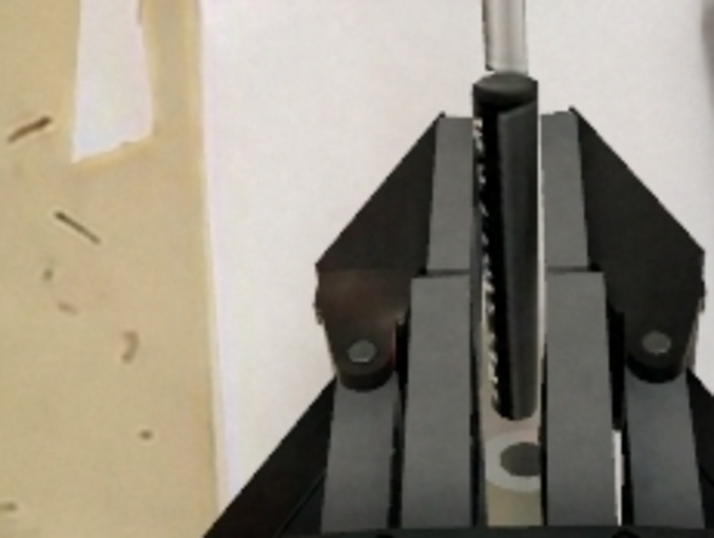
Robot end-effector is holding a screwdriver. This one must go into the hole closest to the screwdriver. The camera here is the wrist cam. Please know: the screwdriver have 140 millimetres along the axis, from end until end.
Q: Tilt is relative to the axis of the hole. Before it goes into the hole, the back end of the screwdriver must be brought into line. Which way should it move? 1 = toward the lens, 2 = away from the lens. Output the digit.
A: 2
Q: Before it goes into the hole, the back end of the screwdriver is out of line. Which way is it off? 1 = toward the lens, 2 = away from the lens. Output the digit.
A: 1
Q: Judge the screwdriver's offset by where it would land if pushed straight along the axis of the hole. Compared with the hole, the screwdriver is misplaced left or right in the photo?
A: Left
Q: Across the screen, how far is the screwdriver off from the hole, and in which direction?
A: 1.7 mm to the left
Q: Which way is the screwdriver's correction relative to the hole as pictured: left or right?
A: Right
